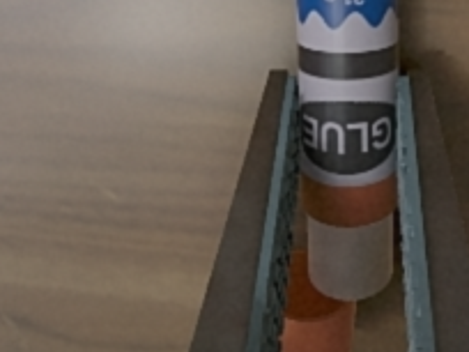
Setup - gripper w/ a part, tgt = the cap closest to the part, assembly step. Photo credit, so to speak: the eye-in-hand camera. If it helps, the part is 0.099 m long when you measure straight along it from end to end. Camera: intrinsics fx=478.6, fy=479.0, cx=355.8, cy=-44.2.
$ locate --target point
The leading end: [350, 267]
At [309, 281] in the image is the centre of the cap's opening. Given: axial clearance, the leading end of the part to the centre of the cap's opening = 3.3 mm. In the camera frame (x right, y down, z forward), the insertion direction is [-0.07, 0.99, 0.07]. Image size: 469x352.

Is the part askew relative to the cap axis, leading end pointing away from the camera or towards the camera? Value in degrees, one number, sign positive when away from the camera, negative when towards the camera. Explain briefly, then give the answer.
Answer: Leading end at [350, 267]
50 mm back along its center line: [348, 88]
If it were straight, that would be at [364, 88]
The difference has a component of 0.6 px towards the camera
At about 1.3 px/mm, that's 0.6 / 1.3 = 0.5 mm
Its rear end leans asin(0.5 / 50) = 1° that way, so its leading end points away from the camera
Final answer: 1
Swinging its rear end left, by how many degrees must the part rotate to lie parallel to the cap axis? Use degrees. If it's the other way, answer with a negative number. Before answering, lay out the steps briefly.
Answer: Leading end at [350, 267]
50 mm back along its center line: [348, 88]
If it were straight, that would be at [364, 88]
The difference has a component of 15.8 px left
At about 3.78 px/mm, that's 15.8 / 3.78 = 4.2 mm
Its rear end leans asin(4.2 / 50) = 5° that way, so its leading end points right
Final answer: -5
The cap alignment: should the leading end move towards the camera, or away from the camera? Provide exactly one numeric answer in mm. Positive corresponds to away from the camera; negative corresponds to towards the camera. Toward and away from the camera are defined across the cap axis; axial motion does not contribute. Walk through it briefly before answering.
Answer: Leading end at [350, 267], cap at [309, 281]
Gap along the axis ≈ 3.3 mm
Pushed straight in, it lands at [349, 279]
Its miss has a component of 5.3 px away from the camera
Scale that way ≈ 2.76 px/mm
Offset = 5.3 / 2.76 = 1.9 mm
Final answer: -1.9
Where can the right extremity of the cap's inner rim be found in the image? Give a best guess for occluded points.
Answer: [352, 284]
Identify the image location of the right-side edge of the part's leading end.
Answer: [392, 267]
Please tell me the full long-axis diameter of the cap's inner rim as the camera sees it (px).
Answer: 87 px
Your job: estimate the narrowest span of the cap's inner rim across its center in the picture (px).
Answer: 65 px
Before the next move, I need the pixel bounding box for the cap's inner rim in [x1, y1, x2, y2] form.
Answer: [264, 251, 351, 317]
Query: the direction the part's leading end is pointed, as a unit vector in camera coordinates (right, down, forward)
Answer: [0.01, 1.00, 0.08]
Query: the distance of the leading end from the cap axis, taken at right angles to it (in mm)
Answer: 11.1 mm
